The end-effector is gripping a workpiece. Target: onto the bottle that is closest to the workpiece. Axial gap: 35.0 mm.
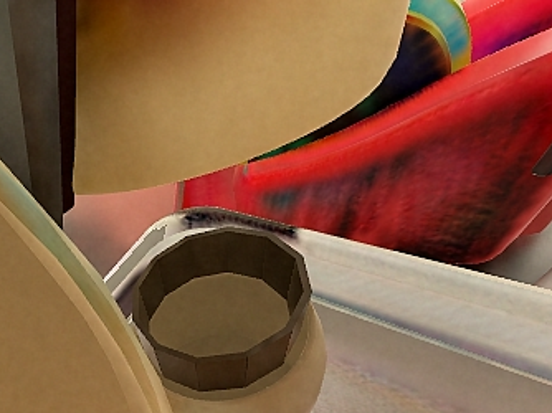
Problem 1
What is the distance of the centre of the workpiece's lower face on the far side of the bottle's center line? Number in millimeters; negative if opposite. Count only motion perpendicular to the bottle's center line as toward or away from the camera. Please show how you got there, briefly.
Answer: Lower end at (183,117), bottle at (213,289)
Gap along the axis ≈ 35.0 mm
Pushed straight on, it lands at (200,296)
Its miss has a component of 5.6 px to the near side
Scale that way ≈ 3.64 px/mm
Offset = 5.6 / 3.64 = 1.5 mm
Final answer: -1.5

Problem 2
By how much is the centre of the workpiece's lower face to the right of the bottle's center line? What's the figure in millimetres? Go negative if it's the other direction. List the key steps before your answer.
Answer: Lower end at (183,117), bottle at (213,289)
Gap along the axis ≈ 35.0 mm
Pushed straight on, it lands at (200,296)
Its miss has a component of 13.5 px left
Scale that way ≈ 4.93 px/mm
Offset = 13.5 / 4.93 = 2.7 mm
Final answer: -2.7

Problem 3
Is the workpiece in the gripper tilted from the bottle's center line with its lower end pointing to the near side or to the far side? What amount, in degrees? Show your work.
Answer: If it were straight, the workpiece would be seen about 63° from end-on
It's seen about 76° from end-on
Its upper end leans 76 - 63 = 13° to the far side, so its lower end points to the near side
Final answer: near side, 13°
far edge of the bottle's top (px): (208,229)
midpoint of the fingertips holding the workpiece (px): (230,5)
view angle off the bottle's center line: 41°
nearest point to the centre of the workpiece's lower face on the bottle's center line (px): (204,103)
